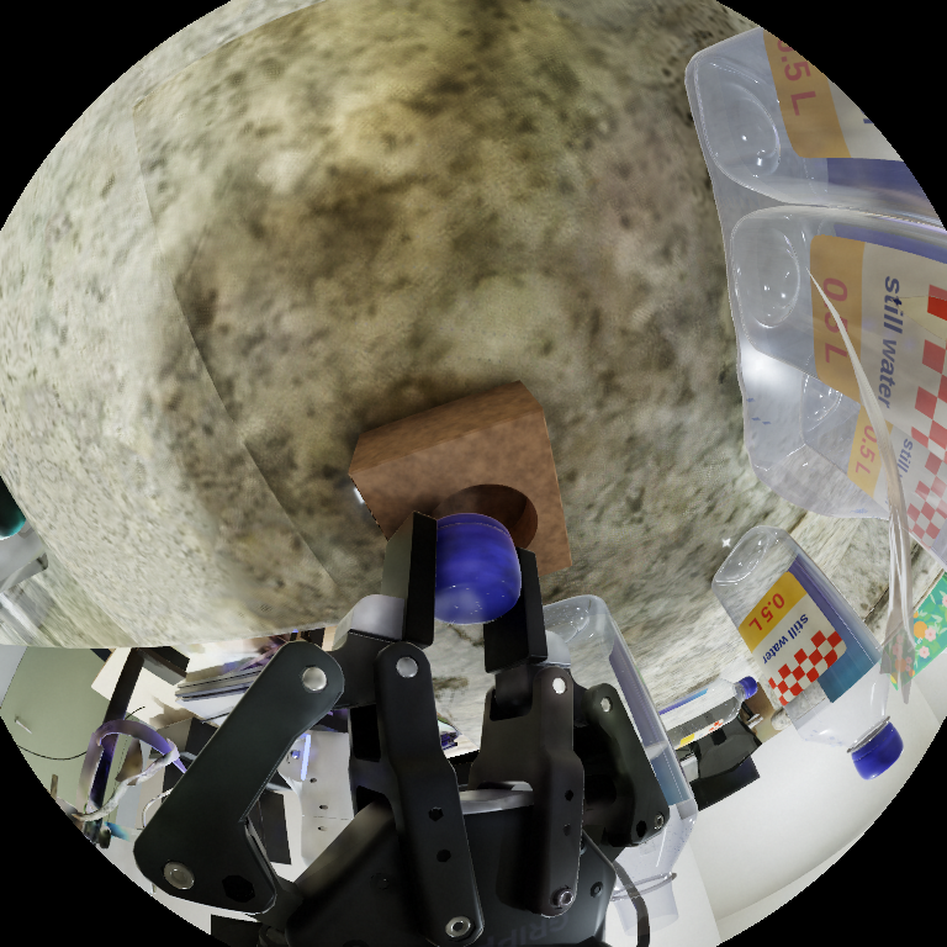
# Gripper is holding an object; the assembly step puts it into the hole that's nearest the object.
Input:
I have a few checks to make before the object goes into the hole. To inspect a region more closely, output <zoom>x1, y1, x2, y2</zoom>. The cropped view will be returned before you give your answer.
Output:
<zoom>320, 380, 600, 660</zoom>
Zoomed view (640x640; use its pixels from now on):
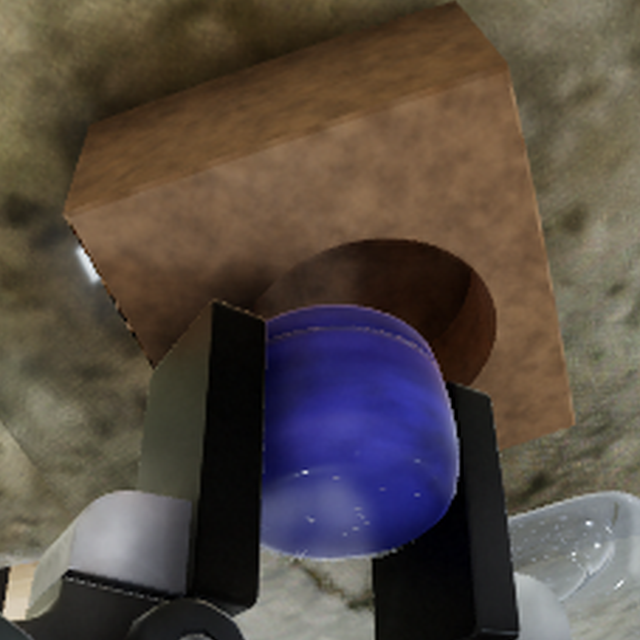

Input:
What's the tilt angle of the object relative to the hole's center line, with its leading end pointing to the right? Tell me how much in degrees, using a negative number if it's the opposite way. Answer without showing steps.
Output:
4

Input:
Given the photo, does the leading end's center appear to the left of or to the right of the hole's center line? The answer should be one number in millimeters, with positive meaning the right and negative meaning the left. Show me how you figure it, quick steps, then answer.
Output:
Leading end at [328, 371], hole at [372, 344]
Gap along the axis ≈ 4.3 mm
Pushed straight in, it lands at [324, 351]
Its miss has a component of 47.8 px to the left
Scale that way ≈ 7.07 px/mm
Offset = 47.8 / 7.07 = 6.8 mm
Final answer: -6.8

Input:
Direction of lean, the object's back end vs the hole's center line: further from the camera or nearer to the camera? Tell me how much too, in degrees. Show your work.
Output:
If it were straight, the object would be seen about 43° from end-on
It's seen about 51° from end-on
Its back end leans 51 - 43 = 8° further from the camera, so its leading end points nearer to the camera
Final answer: 8 deg further

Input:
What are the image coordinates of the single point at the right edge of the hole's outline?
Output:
[497, 317]

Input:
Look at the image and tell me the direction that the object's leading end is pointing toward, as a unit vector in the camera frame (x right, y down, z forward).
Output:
[-0.08, -0.65, 0.76]

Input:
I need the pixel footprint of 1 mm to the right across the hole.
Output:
7.1

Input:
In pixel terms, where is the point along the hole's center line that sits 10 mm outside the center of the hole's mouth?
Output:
[383, 392]

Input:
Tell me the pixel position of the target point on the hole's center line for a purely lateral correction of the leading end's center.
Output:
[377, 364]
